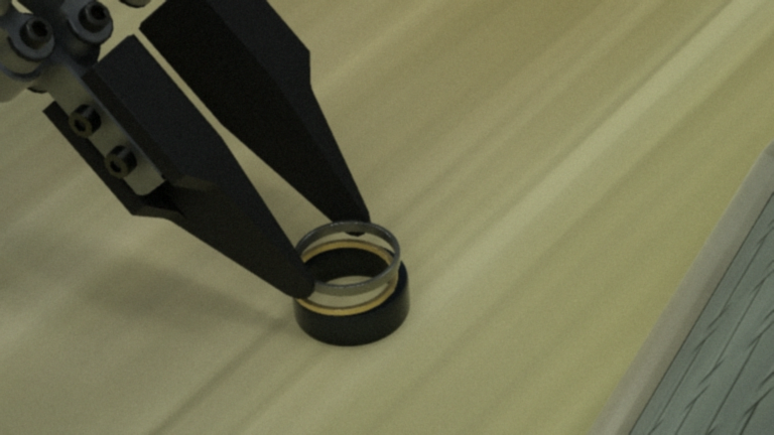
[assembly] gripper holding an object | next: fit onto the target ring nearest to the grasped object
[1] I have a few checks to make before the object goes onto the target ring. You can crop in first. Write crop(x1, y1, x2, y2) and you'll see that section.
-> crop(230, 120, 450, 340)
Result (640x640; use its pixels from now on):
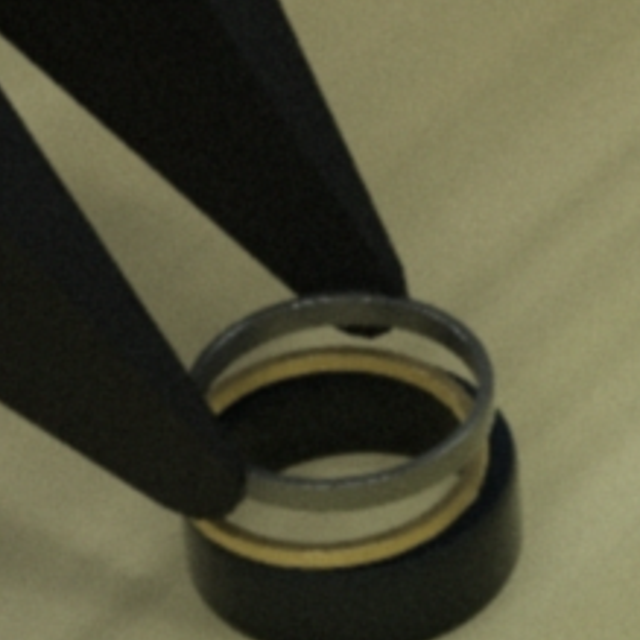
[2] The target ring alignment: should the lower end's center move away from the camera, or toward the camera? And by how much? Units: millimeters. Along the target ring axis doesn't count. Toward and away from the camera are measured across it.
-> Away, 0.3 mm
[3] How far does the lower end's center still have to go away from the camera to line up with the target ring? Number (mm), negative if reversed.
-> 0.3
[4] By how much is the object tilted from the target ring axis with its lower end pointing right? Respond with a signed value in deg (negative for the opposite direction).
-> 0
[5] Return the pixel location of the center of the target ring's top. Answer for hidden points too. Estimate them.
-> [328, 444]
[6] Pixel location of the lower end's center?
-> [340, 414]
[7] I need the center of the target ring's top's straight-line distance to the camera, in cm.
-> 42.9 cm
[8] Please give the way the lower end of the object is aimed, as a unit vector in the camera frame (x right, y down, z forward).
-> [0.07, 0.79, 0.61]
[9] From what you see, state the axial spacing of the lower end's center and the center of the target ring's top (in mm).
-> 2.8 mm
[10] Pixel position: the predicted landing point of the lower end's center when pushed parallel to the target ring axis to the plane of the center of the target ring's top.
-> [343, 445]
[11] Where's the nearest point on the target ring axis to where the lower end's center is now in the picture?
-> [325, 413]
